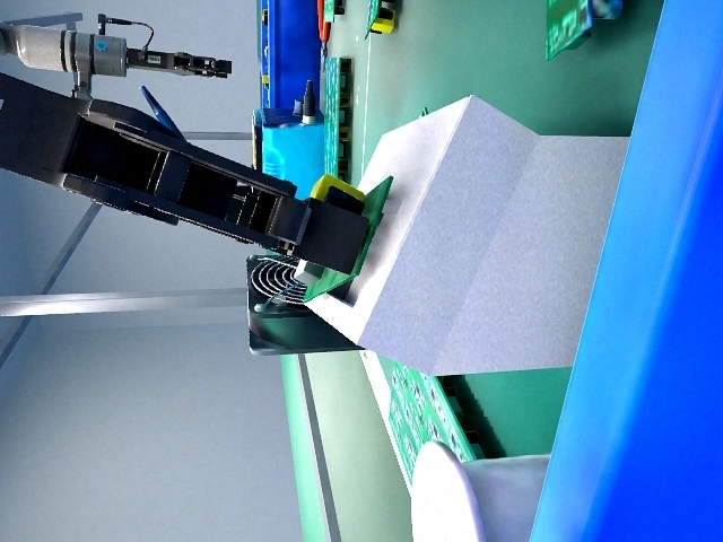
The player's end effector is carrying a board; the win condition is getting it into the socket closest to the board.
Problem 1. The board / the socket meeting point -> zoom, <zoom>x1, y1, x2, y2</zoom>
<zoom>240, 150, 480, 390</zoom>
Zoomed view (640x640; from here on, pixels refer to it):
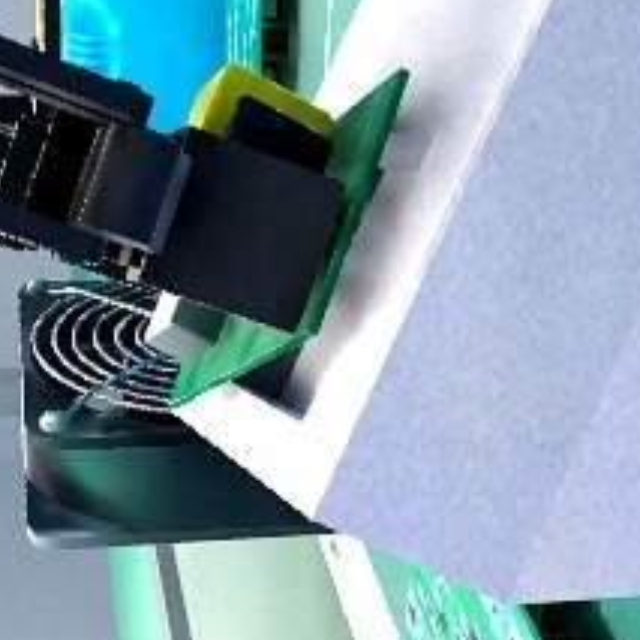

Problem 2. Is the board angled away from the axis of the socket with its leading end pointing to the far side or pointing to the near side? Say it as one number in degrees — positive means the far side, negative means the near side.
1

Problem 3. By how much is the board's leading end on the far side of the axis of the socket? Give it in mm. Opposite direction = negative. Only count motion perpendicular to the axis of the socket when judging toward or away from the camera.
-0.3

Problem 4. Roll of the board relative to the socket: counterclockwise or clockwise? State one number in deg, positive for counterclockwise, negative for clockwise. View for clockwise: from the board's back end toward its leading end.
20

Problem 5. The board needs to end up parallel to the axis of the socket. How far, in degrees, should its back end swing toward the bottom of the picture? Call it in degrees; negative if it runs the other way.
1

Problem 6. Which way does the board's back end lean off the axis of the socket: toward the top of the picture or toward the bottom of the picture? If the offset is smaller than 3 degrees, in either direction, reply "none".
none

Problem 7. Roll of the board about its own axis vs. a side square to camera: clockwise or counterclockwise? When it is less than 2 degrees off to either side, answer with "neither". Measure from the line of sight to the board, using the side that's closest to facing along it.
counterclockwise

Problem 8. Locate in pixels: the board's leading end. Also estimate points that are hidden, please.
[284, 253]

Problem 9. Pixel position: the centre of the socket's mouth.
[313, 264]

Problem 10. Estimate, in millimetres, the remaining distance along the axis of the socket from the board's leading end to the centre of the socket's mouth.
4.2 mm

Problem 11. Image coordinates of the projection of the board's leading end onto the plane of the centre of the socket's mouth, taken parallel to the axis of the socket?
[313, 267]
